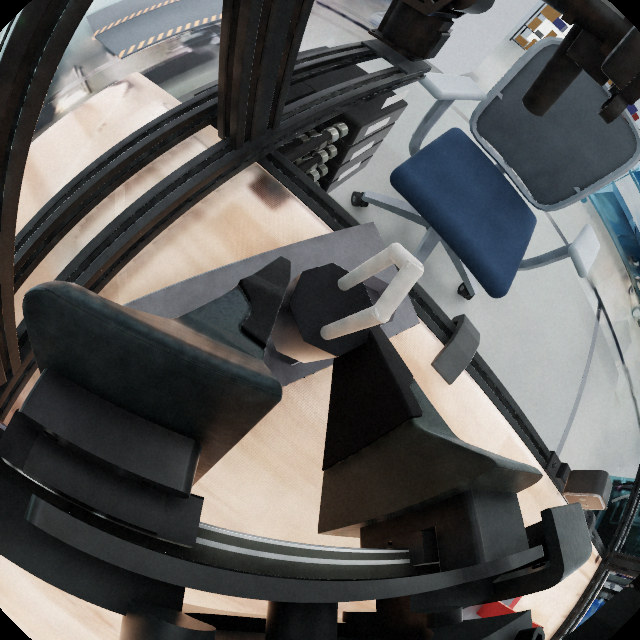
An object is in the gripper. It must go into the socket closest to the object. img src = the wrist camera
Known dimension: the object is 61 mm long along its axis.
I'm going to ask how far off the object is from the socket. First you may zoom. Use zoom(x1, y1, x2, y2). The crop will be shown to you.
zoom(190, 150, 470, 430)
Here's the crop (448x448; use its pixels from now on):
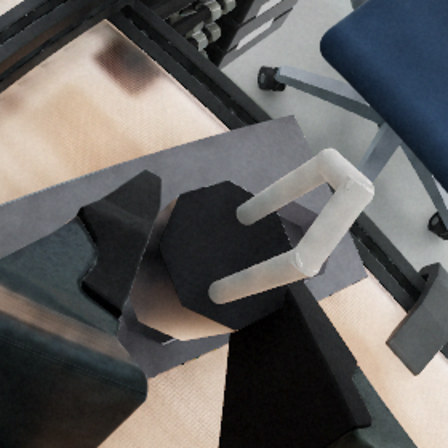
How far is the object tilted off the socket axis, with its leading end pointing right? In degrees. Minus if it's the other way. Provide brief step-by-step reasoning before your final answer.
Leading end at [180, 278]
50 mm back along its center line: [314, 211]
If it were straight, that would be at [262, 213]
The difference has a component of 54.3 px right
At about 6.86 px/mm, that's 54.3 / 6.86 = 7.9 mm
Its rear end leans asin(7.9 / 50) = 9° that way, so its leading end points left
So: -9
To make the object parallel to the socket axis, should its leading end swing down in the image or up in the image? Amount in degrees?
up, 2°
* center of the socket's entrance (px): [162, 295]
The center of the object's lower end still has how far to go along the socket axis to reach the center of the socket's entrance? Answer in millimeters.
Can't tell exactly when looking along the axis: roughly 22 to 37 mm. A look from the side would settle it.
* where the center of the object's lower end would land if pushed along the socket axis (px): [156, 297]
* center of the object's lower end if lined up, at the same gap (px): [188, 276]
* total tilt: 9°
